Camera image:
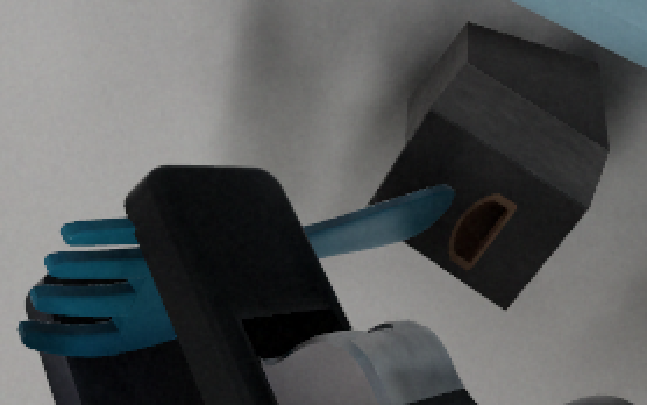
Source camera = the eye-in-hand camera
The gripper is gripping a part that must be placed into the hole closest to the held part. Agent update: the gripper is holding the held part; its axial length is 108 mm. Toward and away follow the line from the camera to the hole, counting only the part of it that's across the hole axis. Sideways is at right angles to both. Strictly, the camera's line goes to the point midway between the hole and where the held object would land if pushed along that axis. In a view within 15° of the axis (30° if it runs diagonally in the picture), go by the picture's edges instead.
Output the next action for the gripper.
Tilt the part's tail end 17 deg right and 11 deg away from the camera, pivoting on its leading end. Move the part 8.1 mm right and 2.9 mm away from the camera. Then push it straight in.

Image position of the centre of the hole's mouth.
[476, 229]

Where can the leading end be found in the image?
[444, 203]

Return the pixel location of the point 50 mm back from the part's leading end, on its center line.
[311, 234]

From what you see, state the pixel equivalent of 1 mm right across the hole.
5.0

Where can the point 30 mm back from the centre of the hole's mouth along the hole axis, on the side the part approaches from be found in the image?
[436, 300]

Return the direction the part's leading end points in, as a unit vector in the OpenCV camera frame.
[0.61, -0.08, 0.79]

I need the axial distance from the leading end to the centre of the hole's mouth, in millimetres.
2.6 mm

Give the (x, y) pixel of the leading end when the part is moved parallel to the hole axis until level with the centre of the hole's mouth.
[447, 198]
